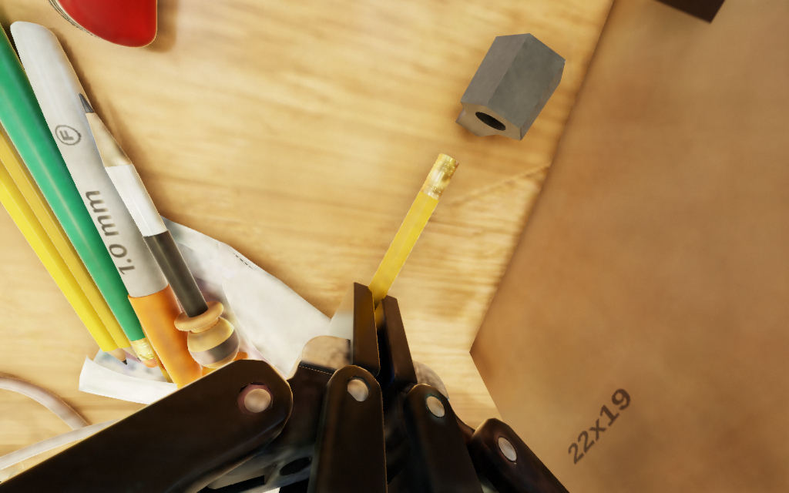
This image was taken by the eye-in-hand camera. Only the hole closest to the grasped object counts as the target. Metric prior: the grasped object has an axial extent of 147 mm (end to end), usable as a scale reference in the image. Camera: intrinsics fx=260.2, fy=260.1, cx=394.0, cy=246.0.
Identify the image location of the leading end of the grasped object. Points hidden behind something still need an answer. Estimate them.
(450, 159)

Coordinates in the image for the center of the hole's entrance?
(490, 121)

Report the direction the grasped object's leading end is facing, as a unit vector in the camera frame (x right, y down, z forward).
[0.47, -0.86, -0.20]

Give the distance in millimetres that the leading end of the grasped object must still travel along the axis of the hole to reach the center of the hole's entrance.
14.8 mm

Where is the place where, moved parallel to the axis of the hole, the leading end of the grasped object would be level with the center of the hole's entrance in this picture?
(476, 114)

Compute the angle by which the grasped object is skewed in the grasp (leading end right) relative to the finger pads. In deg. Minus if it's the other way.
0

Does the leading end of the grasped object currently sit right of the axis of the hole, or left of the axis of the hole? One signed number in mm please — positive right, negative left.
-4.8

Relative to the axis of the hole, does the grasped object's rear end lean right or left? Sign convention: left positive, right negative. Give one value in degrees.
-2

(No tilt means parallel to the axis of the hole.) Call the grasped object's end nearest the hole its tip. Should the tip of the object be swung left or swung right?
It should be swung right.

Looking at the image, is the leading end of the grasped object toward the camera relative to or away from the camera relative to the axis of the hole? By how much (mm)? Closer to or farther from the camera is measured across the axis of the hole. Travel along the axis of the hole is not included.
Away, 1.2 mm

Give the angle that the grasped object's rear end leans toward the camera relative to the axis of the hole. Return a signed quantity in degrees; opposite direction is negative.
6

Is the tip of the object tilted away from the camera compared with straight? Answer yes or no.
yes

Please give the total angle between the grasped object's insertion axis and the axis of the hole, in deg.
7°
